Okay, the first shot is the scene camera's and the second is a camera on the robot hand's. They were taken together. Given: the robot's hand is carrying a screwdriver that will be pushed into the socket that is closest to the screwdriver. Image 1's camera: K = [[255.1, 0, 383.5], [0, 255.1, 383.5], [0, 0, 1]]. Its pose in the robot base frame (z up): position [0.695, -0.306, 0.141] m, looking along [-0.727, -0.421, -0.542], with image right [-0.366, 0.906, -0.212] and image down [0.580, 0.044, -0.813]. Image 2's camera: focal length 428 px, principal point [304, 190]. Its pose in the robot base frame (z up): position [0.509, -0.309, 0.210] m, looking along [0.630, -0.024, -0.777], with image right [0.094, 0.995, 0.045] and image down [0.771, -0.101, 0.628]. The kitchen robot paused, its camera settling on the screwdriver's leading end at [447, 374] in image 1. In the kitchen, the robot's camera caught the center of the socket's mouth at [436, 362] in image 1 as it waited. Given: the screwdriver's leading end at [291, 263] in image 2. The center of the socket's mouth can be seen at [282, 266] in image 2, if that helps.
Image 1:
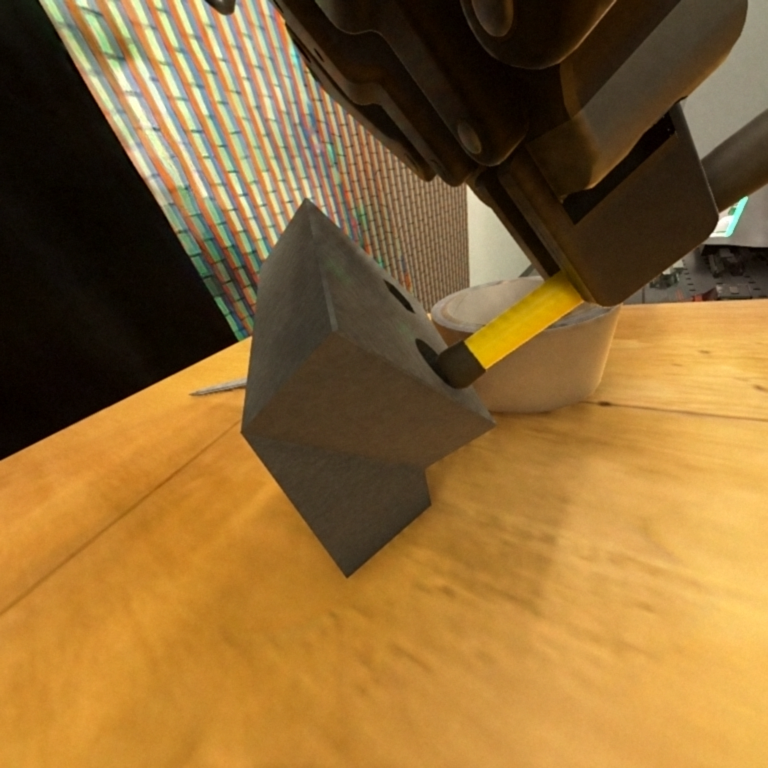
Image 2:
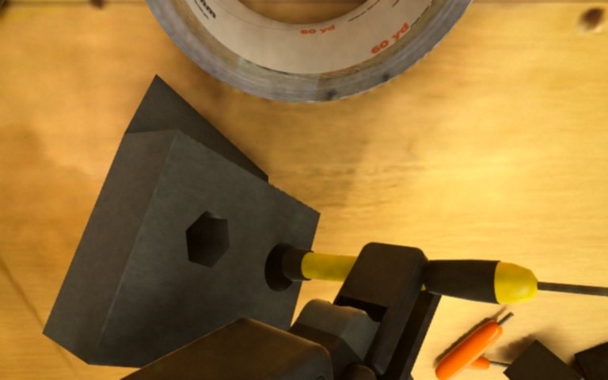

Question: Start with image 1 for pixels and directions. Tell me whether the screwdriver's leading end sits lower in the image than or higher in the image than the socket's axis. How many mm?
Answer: lower, 4.5 mm
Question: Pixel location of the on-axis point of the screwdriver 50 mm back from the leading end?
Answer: [636, 239]
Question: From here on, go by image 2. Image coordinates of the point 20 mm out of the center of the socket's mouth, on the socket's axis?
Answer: [324, 275]
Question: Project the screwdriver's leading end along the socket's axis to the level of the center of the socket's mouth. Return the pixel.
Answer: [290, 263]
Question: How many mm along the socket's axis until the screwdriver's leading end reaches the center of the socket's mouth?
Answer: 0.6 mm
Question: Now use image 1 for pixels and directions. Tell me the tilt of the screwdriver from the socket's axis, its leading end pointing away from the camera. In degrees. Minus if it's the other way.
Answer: -4
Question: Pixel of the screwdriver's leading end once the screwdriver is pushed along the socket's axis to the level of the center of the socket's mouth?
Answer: [446, 375]
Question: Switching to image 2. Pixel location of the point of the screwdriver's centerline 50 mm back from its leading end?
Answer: [413, 274]
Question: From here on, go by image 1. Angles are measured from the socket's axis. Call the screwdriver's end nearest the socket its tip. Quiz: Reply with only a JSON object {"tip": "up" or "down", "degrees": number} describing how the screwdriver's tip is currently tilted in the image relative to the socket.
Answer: {"tip": "up", "degrees": 2}
